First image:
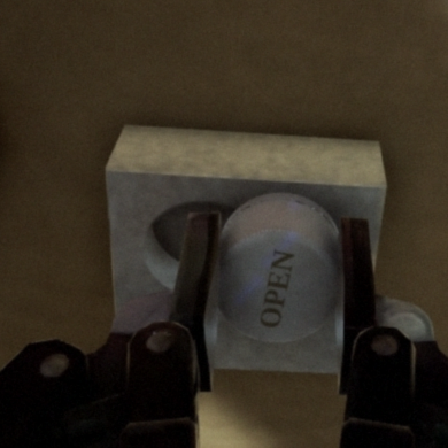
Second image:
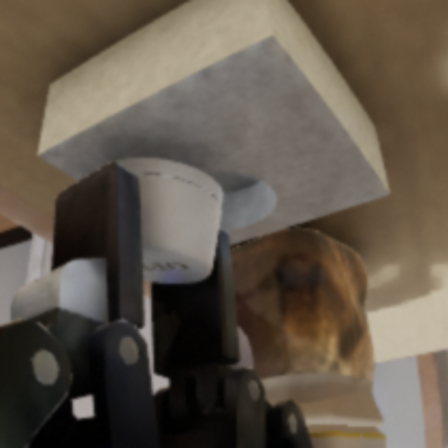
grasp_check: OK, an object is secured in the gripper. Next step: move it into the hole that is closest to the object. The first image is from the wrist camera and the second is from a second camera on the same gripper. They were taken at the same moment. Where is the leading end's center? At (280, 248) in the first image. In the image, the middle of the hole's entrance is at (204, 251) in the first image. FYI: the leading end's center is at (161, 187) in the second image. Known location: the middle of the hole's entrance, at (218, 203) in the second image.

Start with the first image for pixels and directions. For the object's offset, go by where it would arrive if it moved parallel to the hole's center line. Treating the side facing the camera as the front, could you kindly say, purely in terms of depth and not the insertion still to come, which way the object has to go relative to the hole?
Toward the back

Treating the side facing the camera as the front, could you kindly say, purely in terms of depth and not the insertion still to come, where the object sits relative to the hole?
In front of it

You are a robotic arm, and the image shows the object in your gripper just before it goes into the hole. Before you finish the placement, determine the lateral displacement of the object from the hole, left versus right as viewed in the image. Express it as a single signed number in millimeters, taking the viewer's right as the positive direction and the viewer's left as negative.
+19.3 mm

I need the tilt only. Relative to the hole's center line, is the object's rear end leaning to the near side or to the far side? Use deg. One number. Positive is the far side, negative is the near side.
-10

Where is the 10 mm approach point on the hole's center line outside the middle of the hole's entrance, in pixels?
(200, 275)

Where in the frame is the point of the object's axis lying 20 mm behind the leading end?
(277, 286)

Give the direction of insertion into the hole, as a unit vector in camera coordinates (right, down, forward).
[-0.02, -0.50, 0.86]

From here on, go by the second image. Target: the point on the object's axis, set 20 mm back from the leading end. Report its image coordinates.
(149, 262)

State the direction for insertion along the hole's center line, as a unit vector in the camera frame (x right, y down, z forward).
[0.05, -0.87, 0.49]

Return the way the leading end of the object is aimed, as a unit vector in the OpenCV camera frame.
[0.17, -0.91, 0.37]

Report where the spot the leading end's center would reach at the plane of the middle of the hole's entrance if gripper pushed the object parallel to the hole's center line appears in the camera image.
(161, 177)

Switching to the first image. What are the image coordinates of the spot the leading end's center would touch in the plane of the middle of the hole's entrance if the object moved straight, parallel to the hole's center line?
(280, 241)
